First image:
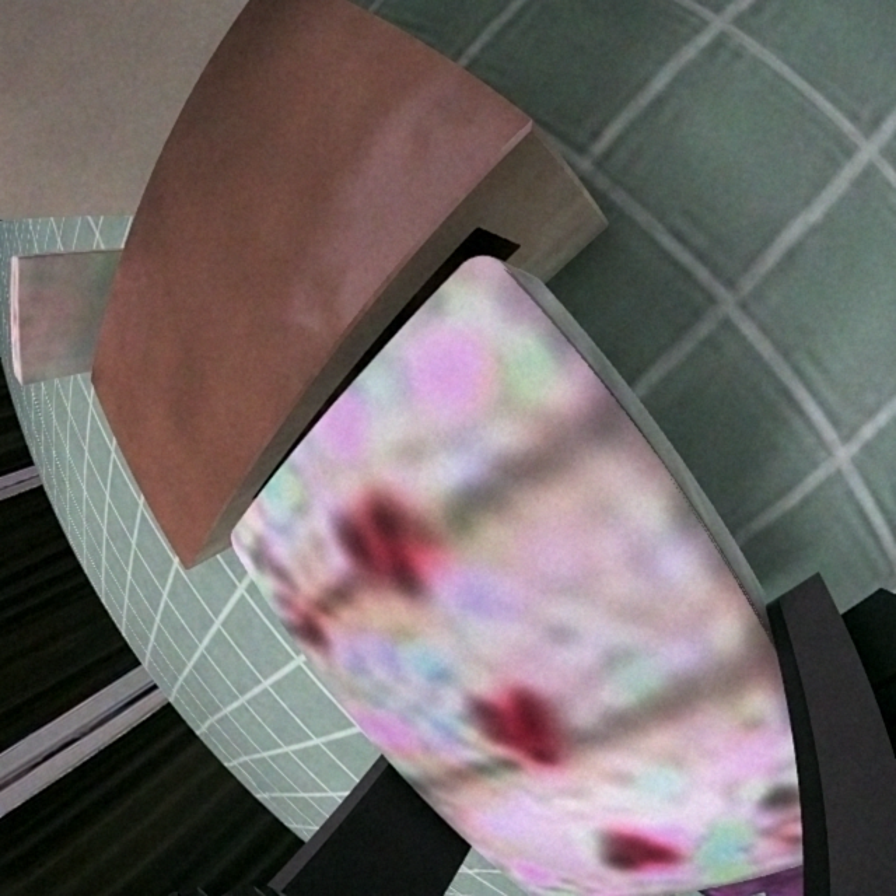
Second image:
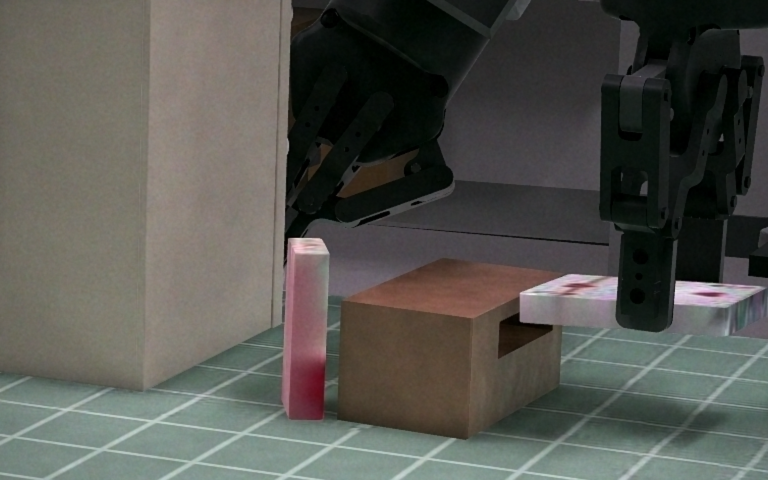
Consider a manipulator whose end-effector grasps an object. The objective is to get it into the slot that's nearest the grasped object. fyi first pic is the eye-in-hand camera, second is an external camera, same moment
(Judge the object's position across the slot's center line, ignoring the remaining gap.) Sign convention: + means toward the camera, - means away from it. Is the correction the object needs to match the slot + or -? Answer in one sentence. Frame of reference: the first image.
The correction is -.
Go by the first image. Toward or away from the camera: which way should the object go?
Away from the camera
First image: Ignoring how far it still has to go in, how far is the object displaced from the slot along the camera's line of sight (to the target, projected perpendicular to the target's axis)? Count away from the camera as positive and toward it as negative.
-12 mm
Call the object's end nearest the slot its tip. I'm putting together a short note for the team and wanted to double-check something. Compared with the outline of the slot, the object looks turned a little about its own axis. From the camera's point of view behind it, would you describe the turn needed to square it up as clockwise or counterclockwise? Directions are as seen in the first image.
Counterclockwise
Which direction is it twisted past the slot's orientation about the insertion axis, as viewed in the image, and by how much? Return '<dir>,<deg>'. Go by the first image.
clockwise,2
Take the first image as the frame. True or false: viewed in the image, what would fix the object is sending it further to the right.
True
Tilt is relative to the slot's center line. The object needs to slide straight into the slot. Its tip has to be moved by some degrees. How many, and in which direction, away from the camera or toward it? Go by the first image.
3 degrees, toward the camera.
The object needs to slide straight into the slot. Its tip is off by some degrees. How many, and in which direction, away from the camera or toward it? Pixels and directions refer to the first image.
3 degrees, away from the camera.
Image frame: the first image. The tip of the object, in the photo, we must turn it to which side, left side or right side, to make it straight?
left
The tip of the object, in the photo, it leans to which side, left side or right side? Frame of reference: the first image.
right
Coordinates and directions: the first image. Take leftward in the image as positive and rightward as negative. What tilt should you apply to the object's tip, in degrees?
2°
